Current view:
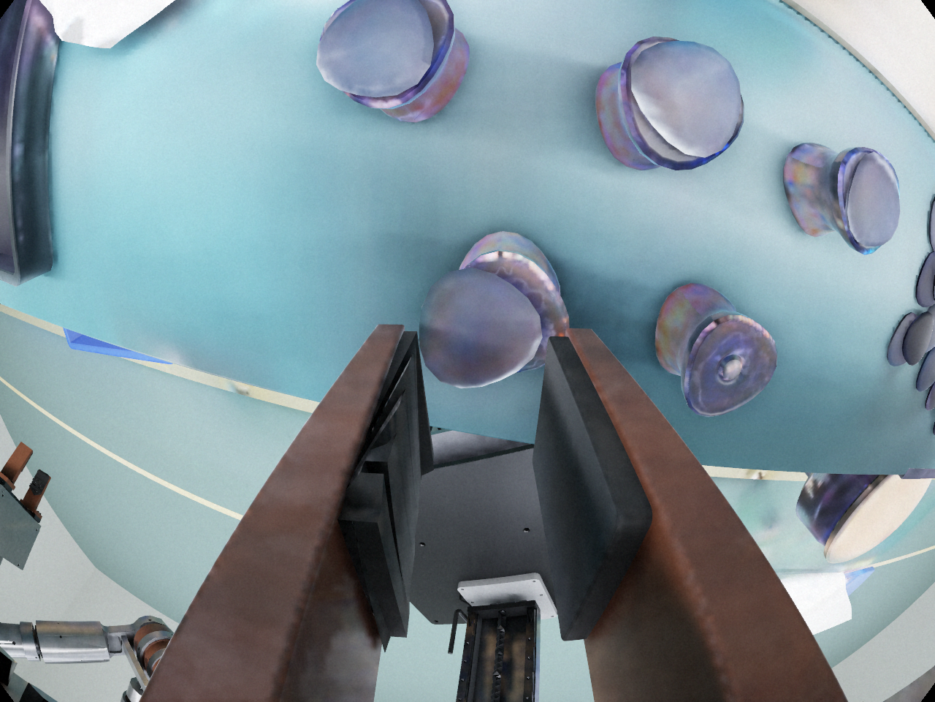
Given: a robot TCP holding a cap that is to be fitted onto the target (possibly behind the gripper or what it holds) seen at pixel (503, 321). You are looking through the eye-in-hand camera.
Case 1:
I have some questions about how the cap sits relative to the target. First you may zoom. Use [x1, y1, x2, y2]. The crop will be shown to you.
[290, 130, 630, 470]
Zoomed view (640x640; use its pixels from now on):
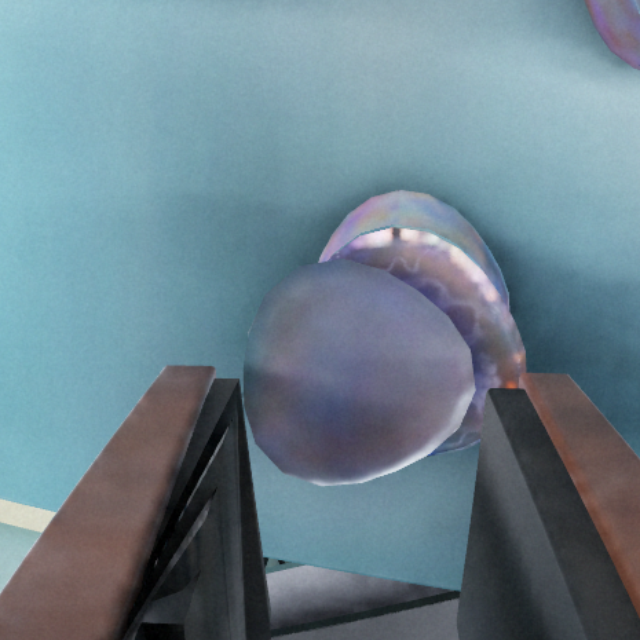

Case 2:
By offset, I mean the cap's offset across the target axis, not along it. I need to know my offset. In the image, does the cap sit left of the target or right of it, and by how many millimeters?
Left of it, 4.1 mm

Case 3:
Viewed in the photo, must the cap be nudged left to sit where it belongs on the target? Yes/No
No

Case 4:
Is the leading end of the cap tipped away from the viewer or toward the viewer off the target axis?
away

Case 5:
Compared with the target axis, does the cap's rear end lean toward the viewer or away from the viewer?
toward

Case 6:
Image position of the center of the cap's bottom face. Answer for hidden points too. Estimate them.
(352, 376)

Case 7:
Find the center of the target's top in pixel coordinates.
(401, 359)

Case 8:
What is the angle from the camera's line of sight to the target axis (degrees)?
22°

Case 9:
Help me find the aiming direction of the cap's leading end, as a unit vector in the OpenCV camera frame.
[0.00, -0.33, 0.94]

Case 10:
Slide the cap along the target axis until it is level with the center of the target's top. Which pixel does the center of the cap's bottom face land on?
(357, 355)
